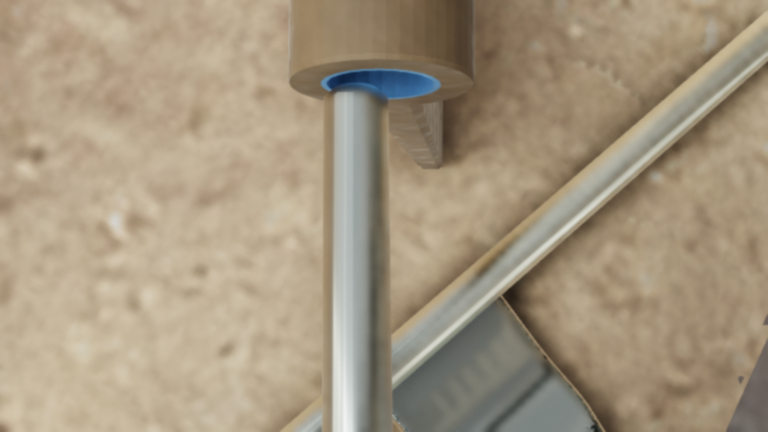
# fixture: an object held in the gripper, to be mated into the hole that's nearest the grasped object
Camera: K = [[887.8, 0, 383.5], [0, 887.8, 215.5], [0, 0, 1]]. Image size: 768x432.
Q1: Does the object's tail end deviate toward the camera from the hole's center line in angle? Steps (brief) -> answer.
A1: If it were straight, the object would be seen about 76° from end-on
It's seen about 68° from end-on
Its tail end leans 76 - 68 = 8° toward the camera, so its leading end points away from the camera
So: Yes
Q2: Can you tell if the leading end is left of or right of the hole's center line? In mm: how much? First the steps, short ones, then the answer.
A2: Leading end at (355, 91), hole at (380, 85)
Gap along the axis ≈ 1.6 mm
Pushed straight in, it lands at (355, 77)
Its miss has a component of 25.0 px left
Scale that way ≈ 8.59 px/mm
Offset = 25.0 / 8.59 = 2.9 mm
So: 2.9 mm left
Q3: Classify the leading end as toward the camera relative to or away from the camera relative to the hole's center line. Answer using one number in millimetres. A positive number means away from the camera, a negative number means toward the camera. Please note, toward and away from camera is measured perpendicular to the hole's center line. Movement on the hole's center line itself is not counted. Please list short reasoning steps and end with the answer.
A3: Leading end at (355, 91), hole at (380, 85)
Gap along the axis ≈ 1.6 mm
Pushed straight in, it lands at (355, 77)
Its miss has a component of 7.0 px toward the camera
Scale that way ≈ 2.21 px/mm
Offset = 7.0 / 2.21 = 3.2 mm
So: -3.2
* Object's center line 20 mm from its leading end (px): (356, 263)
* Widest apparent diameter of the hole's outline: 109 px
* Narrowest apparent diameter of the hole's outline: 28 px
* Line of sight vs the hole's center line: 76°
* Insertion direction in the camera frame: [0.01, -0.99, 0.11]
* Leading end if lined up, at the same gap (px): (380, 98)
